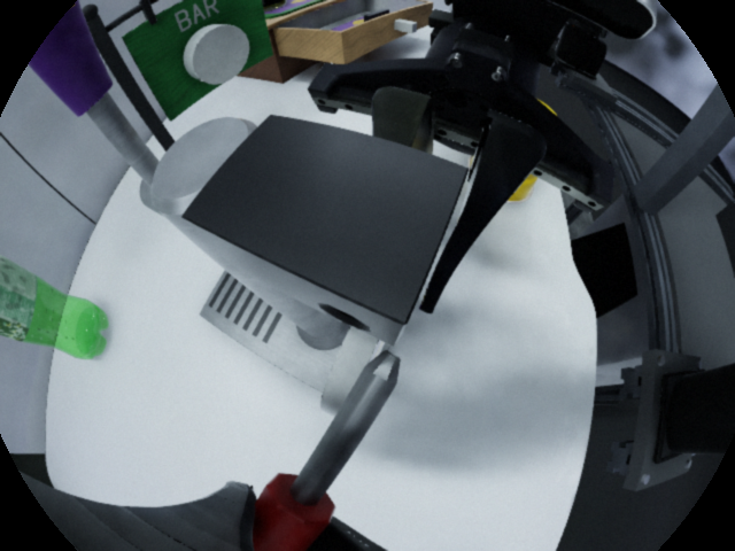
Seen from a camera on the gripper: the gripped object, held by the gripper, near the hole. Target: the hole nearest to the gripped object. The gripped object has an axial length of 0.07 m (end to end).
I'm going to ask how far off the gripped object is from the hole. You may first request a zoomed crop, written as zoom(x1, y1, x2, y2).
zoom(220, 250, 510, 540)
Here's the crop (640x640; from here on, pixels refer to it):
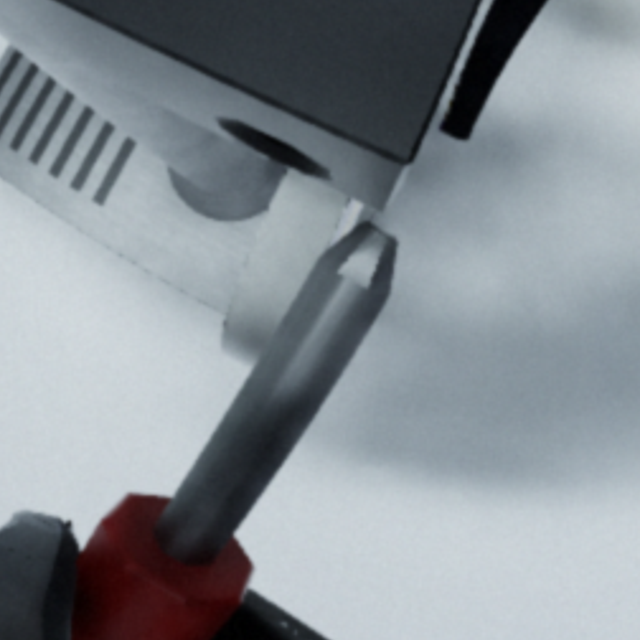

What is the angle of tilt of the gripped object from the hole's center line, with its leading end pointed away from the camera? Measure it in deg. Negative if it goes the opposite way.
-12

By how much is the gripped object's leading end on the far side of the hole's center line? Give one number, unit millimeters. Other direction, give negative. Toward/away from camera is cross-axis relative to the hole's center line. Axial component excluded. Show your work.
Leading end at (381, 229), hole at (276, 145)
Gap along the axis ≈ 1.7 mm
Pushed straight in, it lands at (390, 208)
Its miss has a component of 7.6 px away from the camera
Scale that way ≈ 2.05 px/mm
Offset = 7.6 / 2.05 = 3.7 mm
Answer: 3.7

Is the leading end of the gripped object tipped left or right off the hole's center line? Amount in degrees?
right, 3°
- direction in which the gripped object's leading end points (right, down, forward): [0.48, -0.87, 0.11]
